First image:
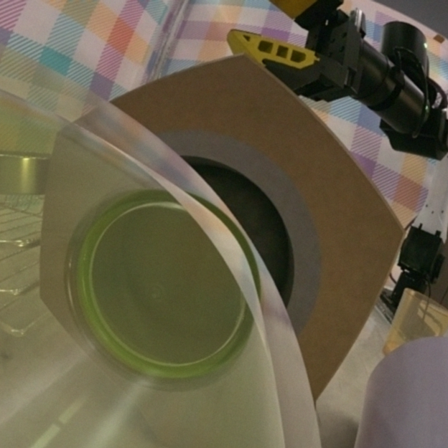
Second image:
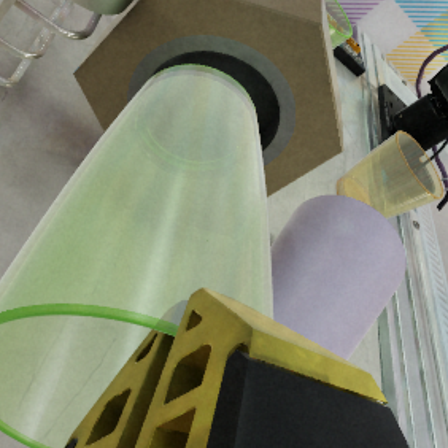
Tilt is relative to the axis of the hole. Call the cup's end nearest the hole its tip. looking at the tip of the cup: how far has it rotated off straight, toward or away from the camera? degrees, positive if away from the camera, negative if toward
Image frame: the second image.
+4°

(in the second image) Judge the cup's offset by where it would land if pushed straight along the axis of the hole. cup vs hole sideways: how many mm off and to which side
5.8 mm, left

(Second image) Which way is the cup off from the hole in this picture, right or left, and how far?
Left, 5.8 mm

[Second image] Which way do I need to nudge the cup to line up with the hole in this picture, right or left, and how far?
Right, 5.8 mm

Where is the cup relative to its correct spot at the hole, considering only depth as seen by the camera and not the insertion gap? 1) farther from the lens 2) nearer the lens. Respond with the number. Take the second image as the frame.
1
